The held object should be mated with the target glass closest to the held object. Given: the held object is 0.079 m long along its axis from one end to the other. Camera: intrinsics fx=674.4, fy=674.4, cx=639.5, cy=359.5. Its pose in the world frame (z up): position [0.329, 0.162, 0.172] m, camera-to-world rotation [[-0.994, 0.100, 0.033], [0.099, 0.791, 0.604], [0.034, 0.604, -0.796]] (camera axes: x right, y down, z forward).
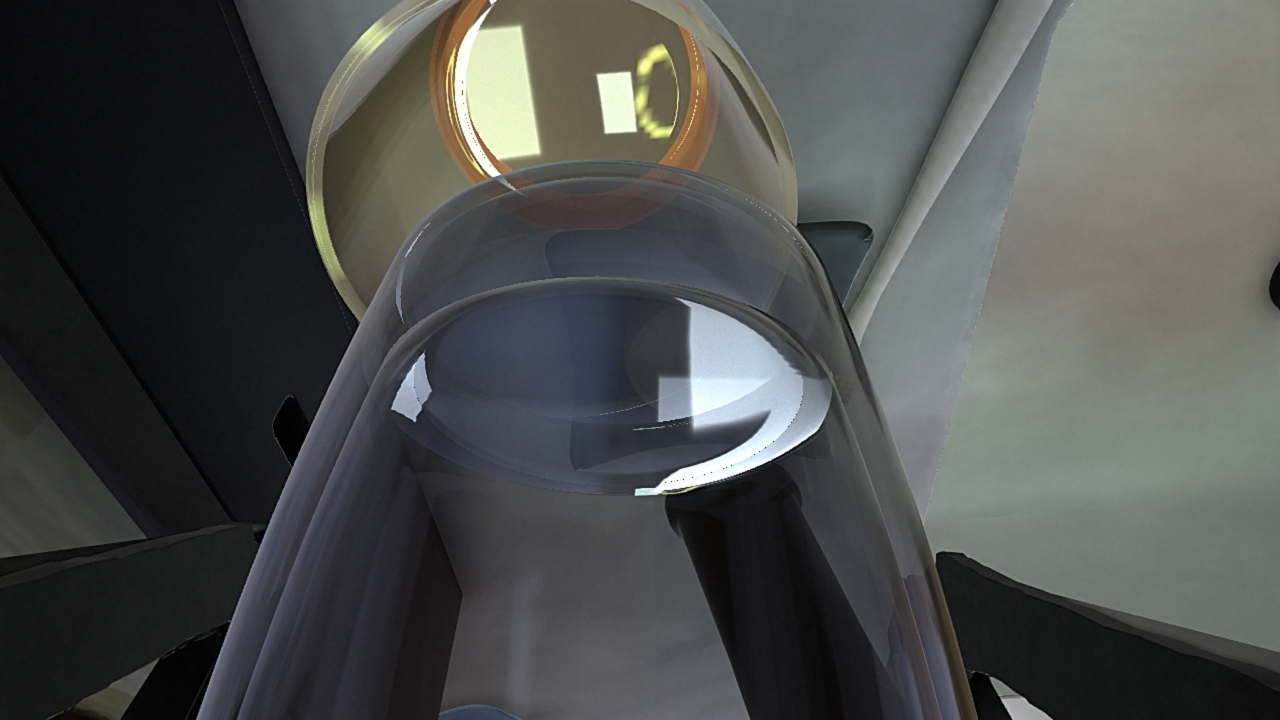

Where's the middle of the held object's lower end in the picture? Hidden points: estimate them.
[612, 325]
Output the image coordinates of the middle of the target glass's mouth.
[557, 239]
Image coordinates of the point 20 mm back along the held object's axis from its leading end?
[608, 448]
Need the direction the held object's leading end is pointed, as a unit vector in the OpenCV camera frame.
[0.01, -0.82, 0.57]
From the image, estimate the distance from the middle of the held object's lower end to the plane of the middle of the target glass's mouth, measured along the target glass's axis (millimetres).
9.7
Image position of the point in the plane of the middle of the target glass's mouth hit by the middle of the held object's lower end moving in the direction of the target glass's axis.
[612, 290]
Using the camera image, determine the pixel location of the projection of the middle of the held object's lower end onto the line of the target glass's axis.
[553, 272]
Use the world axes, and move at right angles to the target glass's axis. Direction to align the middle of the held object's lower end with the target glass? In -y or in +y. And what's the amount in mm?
9.7 mm -y
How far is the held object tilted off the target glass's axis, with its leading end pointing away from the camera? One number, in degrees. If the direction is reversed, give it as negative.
-18.2
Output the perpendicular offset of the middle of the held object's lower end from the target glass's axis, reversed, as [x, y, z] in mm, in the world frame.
[7.0, -9.7, 0.0]
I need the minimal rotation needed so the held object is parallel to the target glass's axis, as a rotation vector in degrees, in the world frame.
[18, -4, 0]
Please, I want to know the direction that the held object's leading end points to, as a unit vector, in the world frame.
[-0.07, -0.31, -0.95]
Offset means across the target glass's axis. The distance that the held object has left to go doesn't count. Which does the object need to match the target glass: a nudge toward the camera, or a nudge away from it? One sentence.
It needs a nudge toward the camera.
